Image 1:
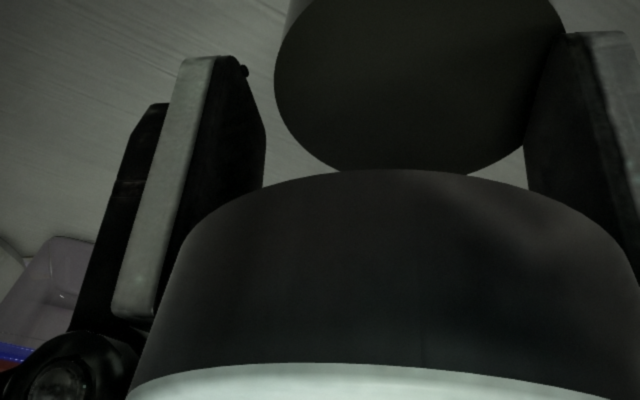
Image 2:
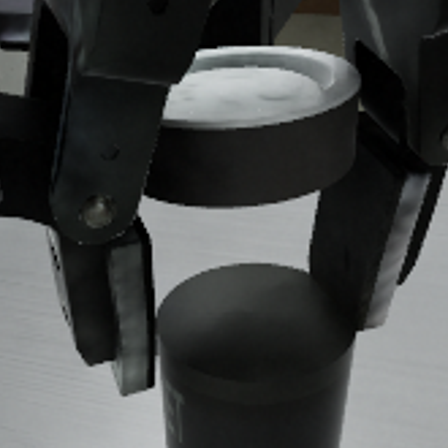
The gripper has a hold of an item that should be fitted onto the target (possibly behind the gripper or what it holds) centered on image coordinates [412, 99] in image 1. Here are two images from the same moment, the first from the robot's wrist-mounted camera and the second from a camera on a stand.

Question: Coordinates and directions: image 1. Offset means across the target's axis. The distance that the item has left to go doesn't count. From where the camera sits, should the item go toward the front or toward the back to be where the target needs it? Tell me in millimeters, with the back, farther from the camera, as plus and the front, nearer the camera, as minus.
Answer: +3.1 mm
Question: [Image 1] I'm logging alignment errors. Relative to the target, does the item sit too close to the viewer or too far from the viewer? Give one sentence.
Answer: It sits too close to the viewer.
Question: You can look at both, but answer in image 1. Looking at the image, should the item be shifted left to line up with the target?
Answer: No
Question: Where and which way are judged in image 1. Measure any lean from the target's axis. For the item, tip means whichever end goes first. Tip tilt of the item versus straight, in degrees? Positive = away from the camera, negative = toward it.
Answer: +4°
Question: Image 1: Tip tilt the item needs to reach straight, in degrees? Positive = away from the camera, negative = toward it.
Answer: -4°
